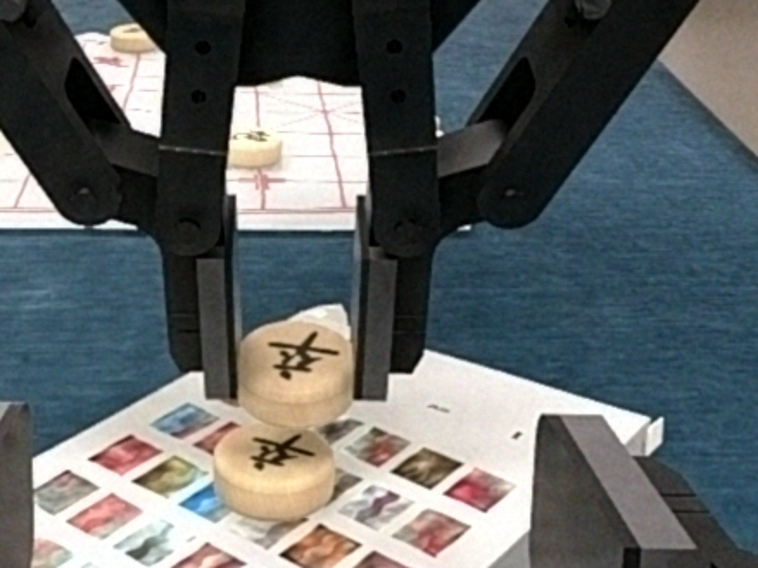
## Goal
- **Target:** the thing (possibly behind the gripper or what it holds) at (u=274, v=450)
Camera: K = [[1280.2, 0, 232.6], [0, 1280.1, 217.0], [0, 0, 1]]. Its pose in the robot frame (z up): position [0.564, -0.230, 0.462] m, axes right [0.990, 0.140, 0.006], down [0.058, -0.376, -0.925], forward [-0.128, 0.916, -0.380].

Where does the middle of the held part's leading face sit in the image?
(295, 392)
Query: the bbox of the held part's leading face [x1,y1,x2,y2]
[235, 354, 356, 433]
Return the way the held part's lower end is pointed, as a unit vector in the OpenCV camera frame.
[0.02, 0.84, 0.54]
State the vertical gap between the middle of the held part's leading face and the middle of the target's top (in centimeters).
1.1 cm
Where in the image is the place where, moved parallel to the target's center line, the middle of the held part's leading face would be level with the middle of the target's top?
(294, 439)
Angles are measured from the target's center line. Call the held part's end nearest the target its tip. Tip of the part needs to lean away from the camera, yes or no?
No
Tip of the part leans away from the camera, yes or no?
Yes
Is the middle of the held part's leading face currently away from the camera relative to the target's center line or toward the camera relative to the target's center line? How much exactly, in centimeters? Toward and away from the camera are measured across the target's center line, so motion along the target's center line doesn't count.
Away, 0.5 cm
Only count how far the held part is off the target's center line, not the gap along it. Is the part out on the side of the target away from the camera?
Yes
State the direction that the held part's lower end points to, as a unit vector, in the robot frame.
[0.00, 0.18, -0.98]
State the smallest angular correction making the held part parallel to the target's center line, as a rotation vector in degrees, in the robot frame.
[-10, 0, 0]
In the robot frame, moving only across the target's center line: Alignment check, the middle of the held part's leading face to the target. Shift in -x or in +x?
-x
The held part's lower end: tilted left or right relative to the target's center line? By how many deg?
Right, 1°
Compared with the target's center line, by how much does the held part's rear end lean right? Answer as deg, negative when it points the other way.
-1
